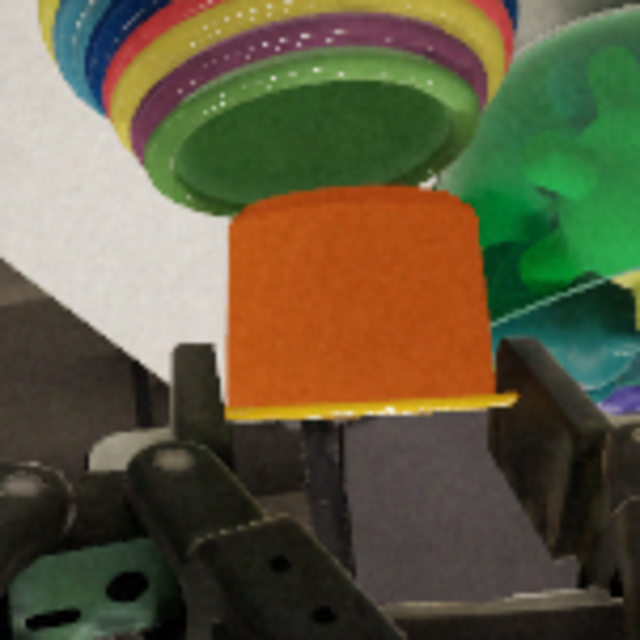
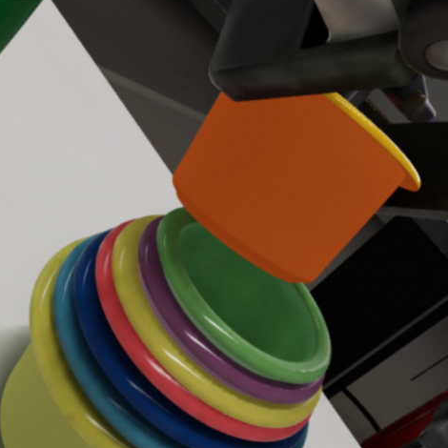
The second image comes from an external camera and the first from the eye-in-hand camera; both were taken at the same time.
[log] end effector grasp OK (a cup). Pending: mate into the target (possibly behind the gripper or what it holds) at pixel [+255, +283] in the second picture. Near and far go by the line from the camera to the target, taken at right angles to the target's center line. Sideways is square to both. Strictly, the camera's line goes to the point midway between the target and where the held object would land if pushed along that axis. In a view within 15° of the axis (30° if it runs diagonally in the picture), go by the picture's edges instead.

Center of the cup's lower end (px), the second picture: [239, 235]
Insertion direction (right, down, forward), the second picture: [-0.63, 0.62, 0.47]
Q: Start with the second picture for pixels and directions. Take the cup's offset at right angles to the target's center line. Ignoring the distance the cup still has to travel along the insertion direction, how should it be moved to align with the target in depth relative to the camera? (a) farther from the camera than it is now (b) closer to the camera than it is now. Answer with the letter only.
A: b
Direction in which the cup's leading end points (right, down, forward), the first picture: [-0.03, -0.99, 0.16]
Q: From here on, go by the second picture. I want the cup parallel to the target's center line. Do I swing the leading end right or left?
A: Left
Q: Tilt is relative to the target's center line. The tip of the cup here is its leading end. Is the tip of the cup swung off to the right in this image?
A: Yes.
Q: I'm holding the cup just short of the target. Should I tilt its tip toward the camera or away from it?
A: Away from the camera.
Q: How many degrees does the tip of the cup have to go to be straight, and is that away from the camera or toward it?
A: 11°, away from the camera
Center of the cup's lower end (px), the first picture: [351, 208]
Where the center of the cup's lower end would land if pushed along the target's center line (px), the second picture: [225, 251]
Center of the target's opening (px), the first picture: [316, 156]
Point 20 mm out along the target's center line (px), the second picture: [312, 228]
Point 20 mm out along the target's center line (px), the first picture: [336, 272]
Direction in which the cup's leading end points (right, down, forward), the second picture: [-0.58, 0.76, 0.29]
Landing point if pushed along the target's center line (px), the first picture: [345, 177]
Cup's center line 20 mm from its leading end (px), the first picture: [357, 327]
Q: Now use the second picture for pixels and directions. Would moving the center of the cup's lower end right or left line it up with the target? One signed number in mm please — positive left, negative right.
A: -11.1
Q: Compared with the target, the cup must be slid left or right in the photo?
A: Right
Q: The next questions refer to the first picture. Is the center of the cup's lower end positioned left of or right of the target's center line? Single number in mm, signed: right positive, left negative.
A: 4.1
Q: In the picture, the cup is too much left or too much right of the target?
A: Too much right
